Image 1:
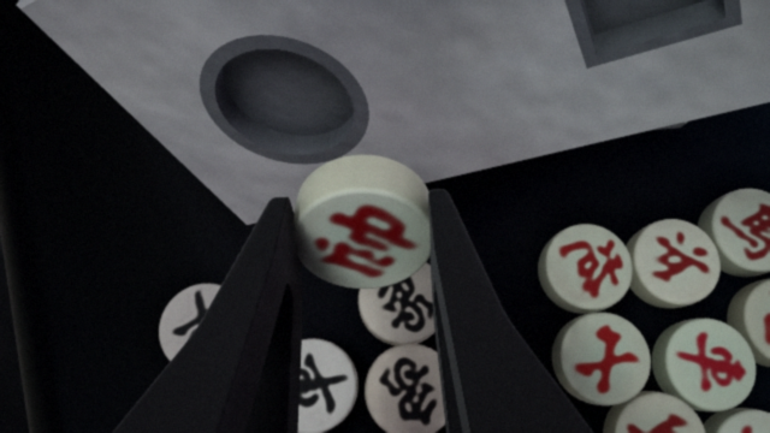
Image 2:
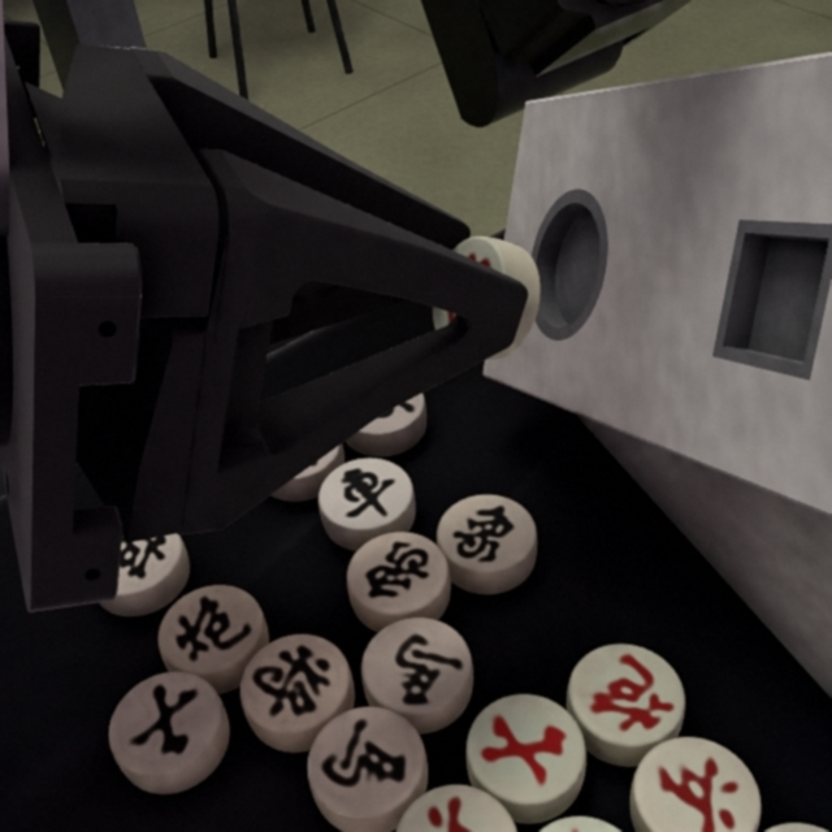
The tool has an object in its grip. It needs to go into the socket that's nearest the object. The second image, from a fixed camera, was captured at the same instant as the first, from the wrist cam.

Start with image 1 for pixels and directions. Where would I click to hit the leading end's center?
[364, 206]
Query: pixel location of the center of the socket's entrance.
[284, 106]
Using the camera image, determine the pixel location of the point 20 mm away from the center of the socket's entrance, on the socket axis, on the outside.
[263, 173]
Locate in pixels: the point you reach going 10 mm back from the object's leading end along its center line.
[363, 242]
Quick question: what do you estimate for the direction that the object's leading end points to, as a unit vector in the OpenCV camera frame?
[-0.01, -0.68, 0.73]
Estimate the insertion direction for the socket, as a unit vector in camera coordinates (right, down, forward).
[0.12, -0.79, 0.60]
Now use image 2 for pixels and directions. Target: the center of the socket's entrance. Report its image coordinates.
[565, 265]
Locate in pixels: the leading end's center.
[502, 303]
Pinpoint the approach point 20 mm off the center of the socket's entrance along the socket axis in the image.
[494, 254]
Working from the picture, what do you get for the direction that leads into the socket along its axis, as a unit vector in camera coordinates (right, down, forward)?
[0.92, 0.07, 0.38]
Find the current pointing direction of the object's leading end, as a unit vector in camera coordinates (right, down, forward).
[0.82, 0.12, 0.57]
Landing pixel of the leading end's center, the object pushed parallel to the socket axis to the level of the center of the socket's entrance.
[597, 315]
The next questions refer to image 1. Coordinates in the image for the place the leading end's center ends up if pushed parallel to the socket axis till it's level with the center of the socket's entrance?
[380, 116]
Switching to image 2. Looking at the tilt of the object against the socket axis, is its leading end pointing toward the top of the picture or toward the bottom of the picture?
Down
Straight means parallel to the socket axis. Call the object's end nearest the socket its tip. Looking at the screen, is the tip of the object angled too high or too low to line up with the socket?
Too low
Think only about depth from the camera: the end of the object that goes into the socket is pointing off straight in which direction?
Away from the camera
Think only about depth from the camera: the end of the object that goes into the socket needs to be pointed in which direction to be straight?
Toward the camera
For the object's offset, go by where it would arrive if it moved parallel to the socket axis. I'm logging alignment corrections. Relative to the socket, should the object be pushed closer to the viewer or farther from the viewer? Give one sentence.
It should be pushed farther from the viewer.
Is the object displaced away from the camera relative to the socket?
No
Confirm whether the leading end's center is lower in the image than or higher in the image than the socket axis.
Lower
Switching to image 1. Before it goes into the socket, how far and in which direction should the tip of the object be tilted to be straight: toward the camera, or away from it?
11° toward the camera
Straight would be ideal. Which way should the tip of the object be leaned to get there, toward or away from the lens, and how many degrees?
Toward the lens, 11°
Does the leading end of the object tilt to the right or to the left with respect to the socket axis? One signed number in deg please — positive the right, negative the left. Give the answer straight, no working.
-5
